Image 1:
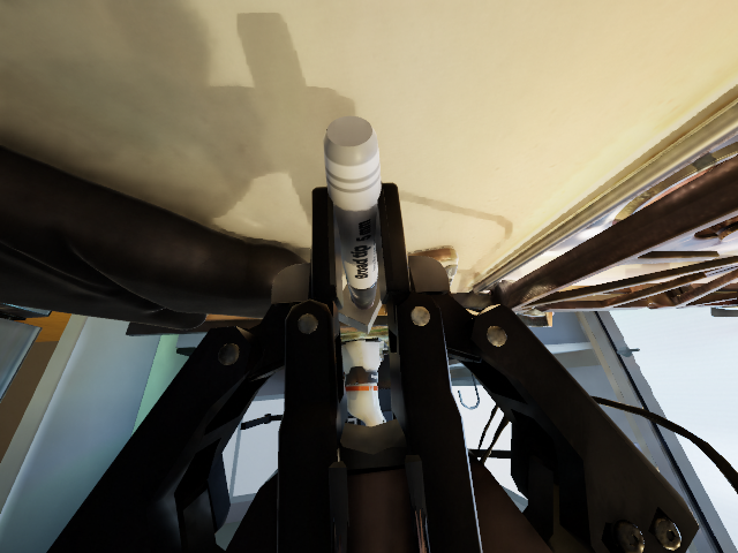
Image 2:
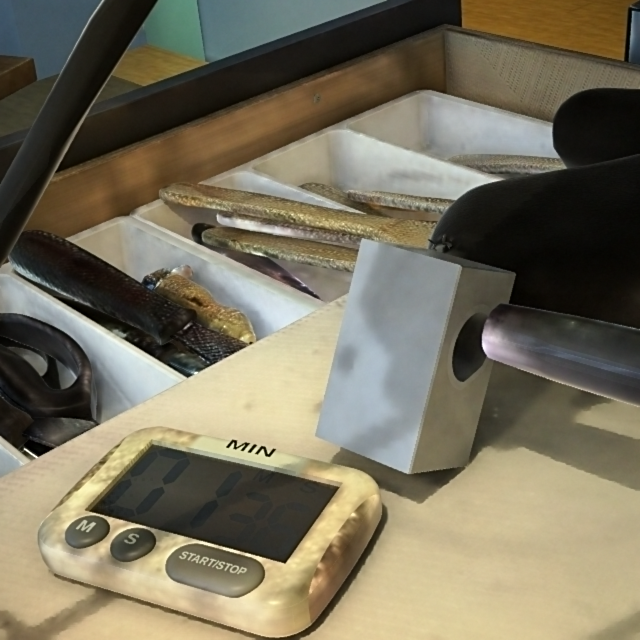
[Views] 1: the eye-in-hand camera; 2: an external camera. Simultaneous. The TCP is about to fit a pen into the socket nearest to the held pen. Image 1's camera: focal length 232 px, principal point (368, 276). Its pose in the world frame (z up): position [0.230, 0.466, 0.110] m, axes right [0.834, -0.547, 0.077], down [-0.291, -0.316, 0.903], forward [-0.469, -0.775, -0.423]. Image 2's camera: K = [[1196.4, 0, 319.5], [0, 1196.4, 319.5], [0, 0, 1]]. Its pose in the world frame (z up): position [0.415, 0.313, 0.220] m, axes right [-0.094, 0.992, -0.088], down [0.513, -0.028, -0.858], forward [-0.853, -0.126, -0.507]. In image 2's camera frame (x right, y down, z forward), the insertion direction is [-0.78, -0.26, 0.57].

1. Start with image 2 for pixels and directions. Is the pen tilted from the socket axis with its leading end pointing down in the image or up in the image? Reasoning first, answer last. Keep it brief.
Leading end at (495, 330)
30 mm back along its center line: (596, 356)
If it were straight, that would be at (596, 360)
The difference has a component of 4.2 px up in the image
At about 3.89 px/mm, that's 4.2 / 3.89 = 1.1 mm
Its tail end leans asin(1.1 / 30) = 2° that way, so its leading end points down in the image
Answer: Down
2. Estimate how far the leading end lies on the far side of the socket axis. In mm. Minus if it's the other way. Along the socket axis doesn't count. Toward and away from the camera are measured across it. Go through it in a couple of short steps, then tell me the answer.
Image 2: leading end at (495, 330), socket at (472, 347)
Image 1: leading end at (364, 300), socket at (361, 293)
Let g be the gap along the axis, d the offset away from image 2's camera, and s the offset downward in image 2
s ≈ -6.4 mm
In image 2 it looks 4.6 mm out along the axis: 0.89 g + 0.46 d + 0.01 s = 4.6
In image 1 it looks 1.8 mm across the axis (right is positive): -0.8 d + 0.6 s = 1.8
Solving: g = 8.9 mm, d = -7.0 mm
Answer: -7.0
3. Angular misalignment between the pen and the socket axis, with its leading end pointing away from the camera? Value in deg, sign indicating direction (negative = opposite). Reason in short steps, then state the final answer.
Leading end at (495, 330)
30 mm back along its center line: (596, 356)
If it were straight, that would be at (596, 360)
The difference has a component of 0.6 px toward the camera
At about 1.5 px/mm, that's 0.6 / 1.5 = 0.4 mm
Its tail end leans asin(0.4 / 30) = 1° that way, so its leading end points away from the camera
Answer: 1
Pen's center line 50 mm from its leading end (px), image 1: (361, 275)
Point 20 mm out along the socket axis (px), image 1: (360, 284)
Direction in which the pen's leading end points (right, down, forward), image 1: [0.01, 0.39, 0.92]
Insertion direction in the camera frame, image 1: [0.00, 0.42, 0.91]
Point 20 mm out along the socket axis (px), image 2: (534, 367)
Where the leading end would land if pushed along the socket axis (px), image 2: (467, 321)
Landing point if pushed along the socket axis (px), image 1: (364, 304)
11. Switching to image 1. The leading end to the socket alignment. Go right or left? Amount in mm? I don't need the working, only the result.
Left, 2.0 mm
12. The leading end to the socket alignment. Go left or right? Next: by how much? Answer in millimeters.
Left, 2.0 mm
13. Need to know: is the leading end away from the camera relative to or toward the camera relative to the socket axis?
Toward
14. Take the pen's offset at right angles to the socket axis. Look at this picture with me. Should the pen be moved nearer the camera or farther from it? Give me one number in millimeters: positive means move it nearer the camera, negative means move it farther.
-9.5 mm
